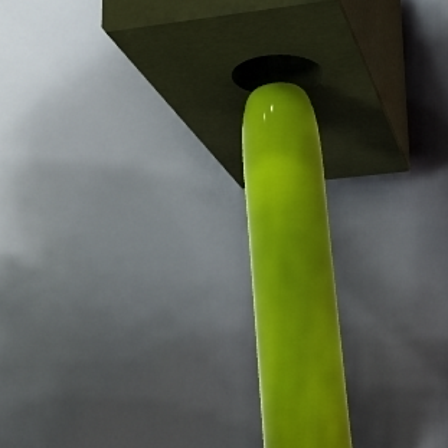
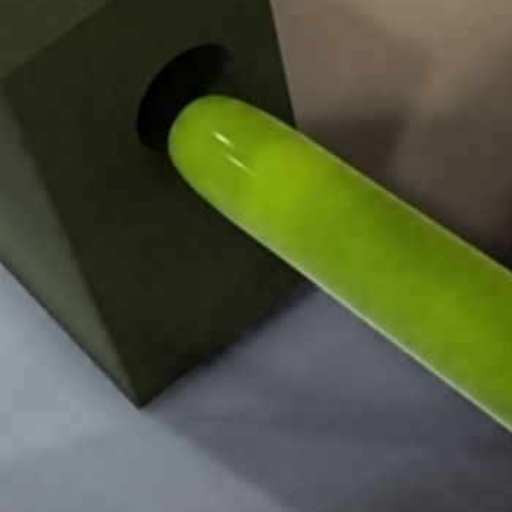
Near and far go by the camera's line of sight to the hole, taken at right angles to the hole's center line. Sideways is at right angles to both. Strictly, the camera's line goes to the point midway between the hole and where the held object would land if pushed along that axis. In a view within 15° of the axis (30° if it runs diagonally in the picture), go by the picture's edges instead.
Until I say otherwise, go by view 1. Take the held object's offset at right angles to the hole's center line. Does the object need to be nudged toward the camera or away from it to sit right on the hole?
Toward it
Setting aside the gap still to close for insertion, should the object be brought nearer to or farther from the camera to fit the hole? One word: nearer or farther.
nearer
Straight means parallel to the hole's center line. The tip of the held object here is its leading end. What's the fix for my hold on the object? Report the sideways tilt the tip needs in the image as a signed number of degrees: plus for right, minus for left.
4°
